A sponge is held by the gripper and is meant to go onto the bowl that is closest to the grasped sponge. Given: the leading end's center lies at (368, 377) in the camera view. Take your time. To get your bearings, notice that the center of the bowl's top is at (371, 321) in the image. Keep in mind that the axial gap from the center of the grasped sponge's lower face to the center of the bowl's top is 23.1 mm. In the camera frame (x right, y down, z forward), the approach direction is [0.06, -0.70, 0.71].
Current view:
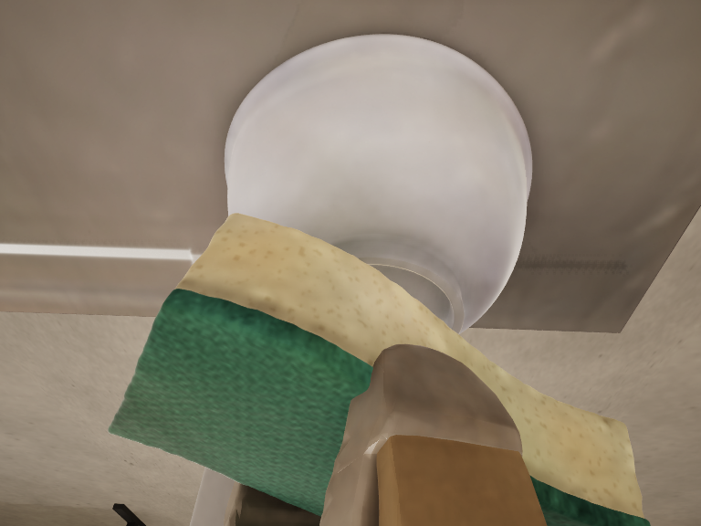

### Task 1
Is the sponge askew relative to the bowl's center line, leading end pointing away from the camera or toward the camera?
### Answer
away

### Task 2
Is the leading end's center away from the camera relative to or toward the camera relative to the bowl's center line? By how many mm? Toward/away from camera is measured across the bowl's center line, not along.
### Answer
toward, 4.2 mm

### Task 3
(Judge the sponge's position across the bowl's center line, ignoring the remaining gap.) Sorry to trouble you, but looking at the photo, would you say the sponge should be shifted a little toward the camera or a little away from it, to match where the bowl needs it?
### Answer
away

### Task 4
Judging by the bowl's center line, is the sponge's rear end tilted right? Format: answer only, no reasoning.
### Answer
no

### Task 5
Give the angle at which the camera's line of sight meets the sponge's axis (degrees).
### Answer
57.4°

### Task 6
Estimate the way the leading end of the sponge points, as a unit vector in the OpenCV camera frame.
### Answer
[0.22, -0.67, 0.71]

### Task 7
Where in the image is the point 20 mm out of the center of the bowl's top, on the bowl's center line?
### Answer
(369, 375)

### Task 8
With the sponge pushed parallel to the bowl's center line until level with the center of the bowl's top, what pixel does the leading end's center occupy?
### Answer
(371, 312)
